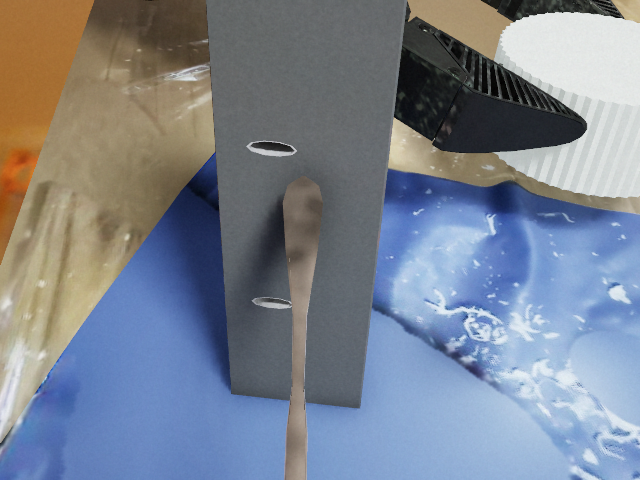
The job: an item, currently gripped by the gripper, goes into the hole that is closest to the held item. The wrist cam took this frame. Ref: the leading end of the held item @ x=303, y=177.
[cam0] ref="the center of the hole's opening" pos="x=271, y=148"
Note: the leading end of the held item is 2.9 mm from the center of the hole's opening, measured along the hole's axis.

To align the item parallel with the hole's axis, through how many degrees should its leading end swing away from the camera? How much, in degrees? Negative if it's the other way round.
6.2

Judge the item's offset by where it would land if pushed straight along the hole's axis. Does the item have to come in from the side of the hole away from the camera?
Yes

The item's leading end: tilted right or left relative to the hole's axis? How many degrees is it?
Left, 8.0°
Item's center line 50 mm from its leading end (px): x=299, y=346
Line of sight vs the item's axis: 42.4°
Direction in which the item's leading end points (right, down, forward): [0.00, -0.74, 0.68]
